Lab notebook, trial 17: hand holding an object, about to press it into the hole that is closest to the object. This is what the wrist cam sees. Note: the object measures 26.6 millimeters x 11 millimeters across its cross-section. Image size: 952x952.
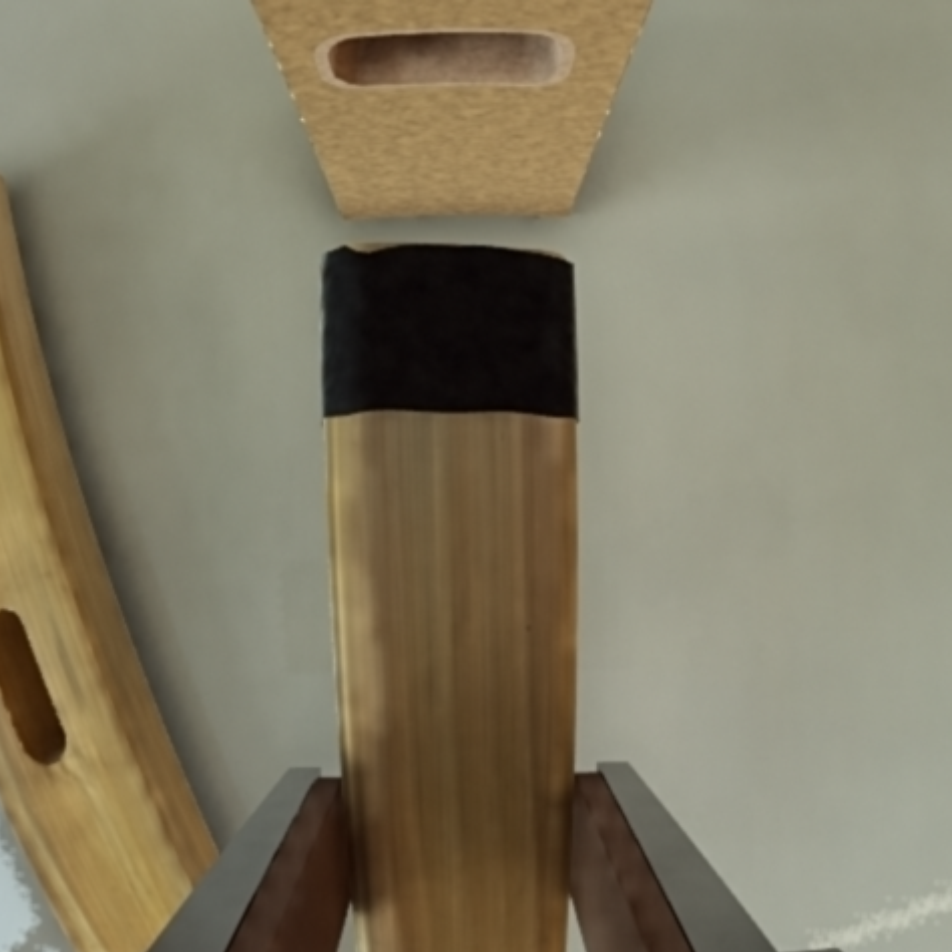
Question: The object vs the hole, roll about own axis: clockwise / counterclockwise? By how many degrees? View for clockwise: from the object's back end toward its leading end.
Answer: 10.3° clockwise
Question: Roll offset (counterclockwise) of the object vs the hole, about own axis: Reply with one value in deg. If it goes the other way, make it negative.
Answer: -10.3
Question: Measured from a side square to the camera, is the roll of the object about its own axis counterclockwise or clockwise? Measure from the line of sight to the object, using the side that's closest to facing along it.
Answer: Clockwise
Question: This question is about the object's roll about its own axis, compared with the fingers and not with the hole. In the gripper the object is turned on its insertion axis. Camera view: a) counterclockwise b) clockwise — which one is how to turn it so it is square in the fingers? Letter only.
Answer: a
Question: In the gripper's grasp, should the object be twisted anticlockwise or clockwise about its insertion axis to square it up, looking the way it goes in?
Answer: Anticlockwise
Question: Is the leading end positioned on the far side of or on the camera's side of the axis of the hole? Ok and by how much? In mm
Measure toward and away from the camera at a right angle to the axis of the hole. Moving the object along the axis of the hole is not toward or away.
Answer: 4.2 mm to the camera's side
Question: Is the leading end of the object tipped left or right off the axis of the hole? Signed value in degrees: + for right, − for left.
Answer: -0.3
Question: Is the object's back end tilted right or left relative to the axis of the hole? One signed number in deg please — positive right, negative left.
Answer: 0.3
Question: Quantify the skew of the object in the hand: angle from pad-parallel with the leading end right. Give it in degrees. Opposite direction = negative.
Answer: -0.1
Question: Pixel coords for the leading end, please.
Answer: (447, 255)
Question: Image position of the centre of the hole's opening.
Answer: (444, 58)
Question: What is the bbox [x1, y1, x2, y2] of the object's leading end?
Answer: [320, 235, 572, 276]
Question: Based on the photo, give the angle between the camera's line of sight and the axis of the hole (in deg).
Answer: 53.2
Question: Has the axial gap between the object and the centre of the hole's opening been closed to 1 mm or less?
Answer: No
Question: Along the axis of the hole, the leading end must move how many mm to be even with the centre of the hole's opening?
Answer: 30.8 mm
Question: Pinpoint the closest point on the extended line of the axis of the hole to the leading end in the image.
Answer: (448, 267)
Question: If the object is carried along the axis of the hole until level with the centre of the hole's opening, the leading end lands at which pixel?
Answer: (444, 40)
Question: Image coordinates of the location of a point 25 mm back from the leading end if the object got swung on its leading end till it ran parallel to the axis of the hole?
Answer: (450, 476)
